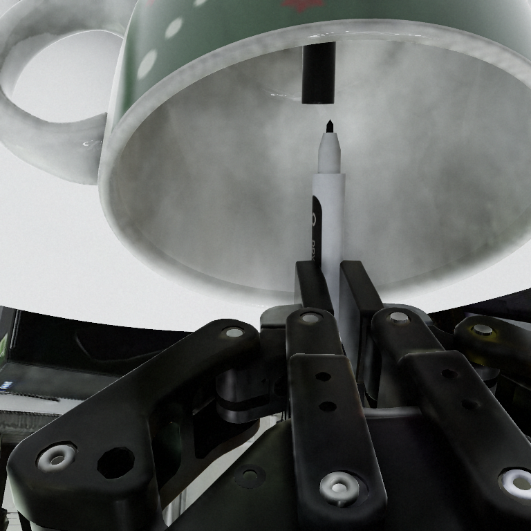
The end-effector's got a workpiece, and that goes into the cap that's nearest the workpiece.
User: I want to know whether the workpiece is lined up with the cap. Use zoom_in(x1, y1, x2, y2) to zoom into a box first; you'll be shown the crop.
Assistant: zoom_in(270, 70, 430, 230)
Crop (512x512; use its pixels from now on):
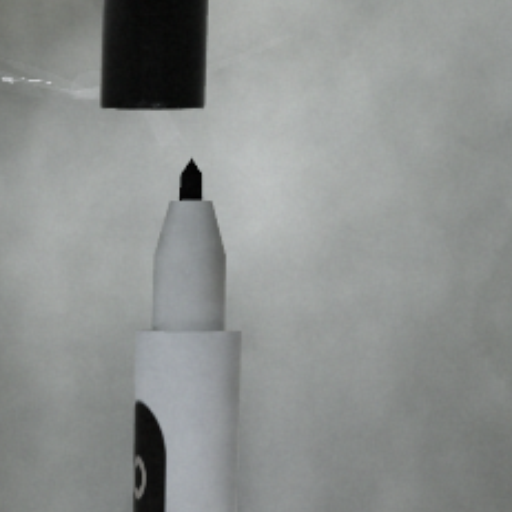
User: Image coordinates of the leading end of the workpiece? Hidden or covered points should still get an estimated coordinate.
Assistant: [191, 157]
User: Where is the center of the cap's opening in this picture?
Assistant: [152, 109]
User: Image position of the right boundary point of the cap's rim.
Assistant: [191, 108]
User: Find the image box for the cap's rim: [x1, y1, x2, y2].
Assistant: [114, 108, 190, 109]
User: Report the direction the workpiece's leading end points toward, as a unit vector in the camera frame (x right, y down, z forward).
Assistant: [0.00, -0.98, -0.19]
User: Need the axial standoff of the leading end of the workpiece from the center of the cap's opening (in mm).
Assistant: 4 mm
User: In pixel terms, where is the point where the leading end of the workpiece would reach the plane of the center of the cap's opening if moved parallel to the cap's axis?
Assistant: [193, 107]
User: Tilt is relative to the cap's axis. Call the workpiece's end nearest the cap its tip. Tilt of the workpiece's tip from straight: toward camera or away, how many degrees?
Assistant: Away, 5°
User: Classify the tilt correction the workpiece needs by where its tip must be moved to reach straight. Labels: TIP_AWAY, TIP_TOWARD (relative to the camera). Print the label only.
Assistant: TIP_TOWARD
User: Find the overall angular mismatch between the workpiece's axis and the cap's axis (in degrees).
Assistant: 5 deg
